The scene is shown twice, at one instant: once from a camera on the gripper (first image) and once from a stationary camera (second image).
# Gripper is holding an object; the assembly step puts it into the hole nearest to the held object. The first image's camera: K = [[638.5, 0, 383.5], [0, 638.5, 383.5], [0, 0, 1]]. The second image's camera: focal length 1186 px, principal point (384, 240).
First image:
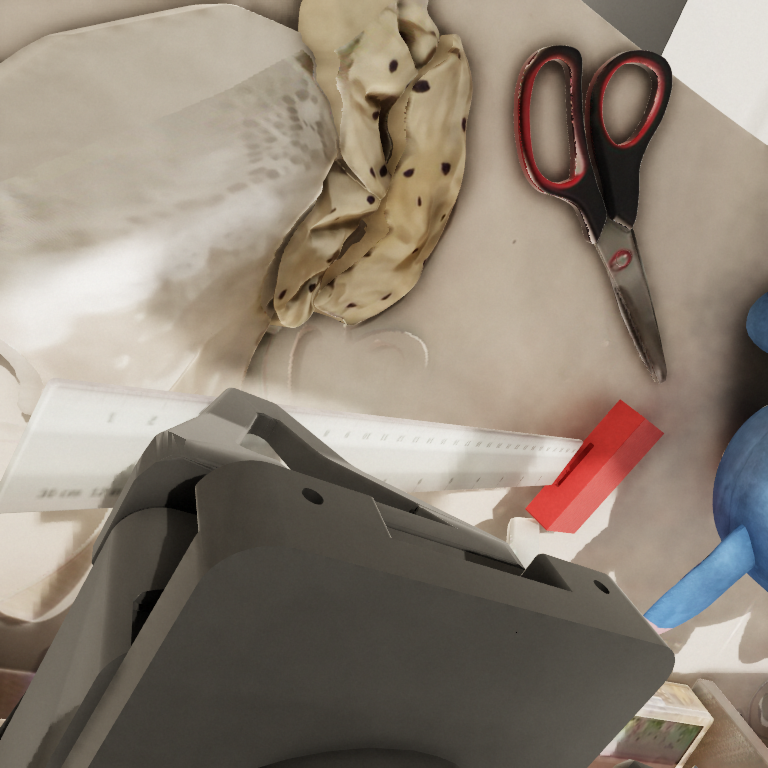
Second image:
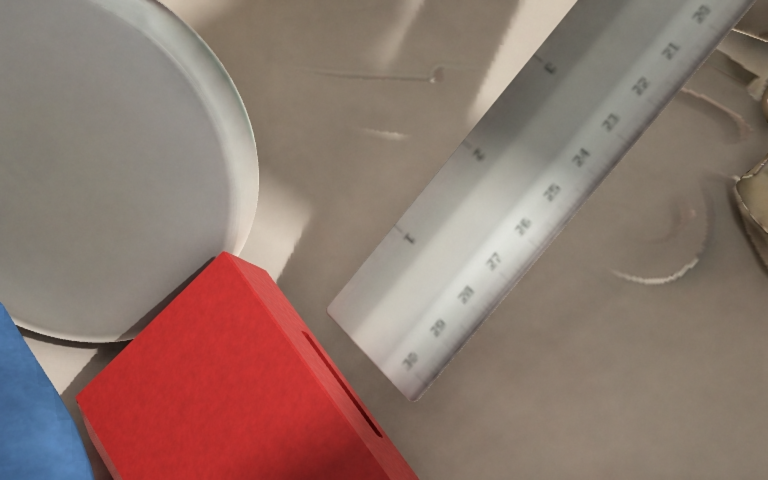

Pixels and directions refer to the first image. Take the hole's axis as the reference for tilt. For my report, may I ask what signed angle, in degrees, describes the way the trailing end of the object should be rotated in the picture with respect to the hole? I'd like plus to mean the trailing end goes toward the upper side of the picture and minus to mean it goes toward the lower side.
+6.6°

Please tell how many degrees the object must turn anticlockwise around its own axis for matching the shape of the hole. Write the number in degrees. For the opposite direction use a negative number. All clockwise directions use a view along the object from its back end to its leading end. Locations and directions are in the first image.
-2.1

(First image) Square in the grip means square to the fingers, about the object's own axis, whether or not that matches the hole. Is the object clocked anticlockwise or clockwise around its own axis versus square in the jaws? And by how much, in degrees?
0.1° anticlockwise

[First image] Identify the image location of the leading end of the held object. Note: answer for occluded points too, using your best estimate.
(566, 462)

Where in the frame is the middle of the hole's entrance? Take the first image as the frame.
(574, 465)

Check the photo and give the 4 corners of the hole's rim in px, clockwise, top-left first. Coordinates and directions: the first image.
(590, 441), (594, 445), (557, 487), (553, 484)

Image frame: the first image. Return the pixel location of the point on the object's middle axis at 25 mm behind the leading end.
(550, 462)

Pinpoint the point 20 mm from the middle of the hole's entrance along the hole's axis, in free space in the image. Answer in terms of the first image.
(562, 460)

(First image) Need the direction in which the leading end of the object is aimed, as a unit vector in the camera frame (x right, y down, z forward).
[0.58, 0.11, 0.81]

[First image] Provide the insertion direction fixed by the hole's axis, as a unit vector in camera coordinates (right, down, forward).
[0.56, 0.22, 0.80]

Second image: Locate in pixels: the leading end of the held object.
(367, 356)

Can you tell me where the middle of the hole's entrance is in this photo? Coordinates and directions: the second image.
(341, 382)

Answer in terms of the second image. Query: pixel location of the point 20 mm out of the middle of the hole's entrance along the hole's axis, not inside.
(402, 324)

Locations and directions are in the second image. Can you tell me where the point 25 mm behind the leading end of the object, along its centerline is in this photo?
(435, 275)

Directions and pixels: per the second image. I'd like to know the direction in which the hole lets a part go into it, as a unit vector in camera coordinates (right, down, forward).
[-0.71, 0.69, 0.14]

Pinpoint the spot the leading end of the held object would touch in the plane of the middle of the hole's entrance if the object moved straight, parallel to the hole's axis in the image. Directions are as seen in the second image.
(342, 380)

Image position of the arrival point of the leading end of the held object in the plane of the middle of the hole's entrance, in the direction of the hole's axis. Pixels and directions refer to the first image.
(570, 464)
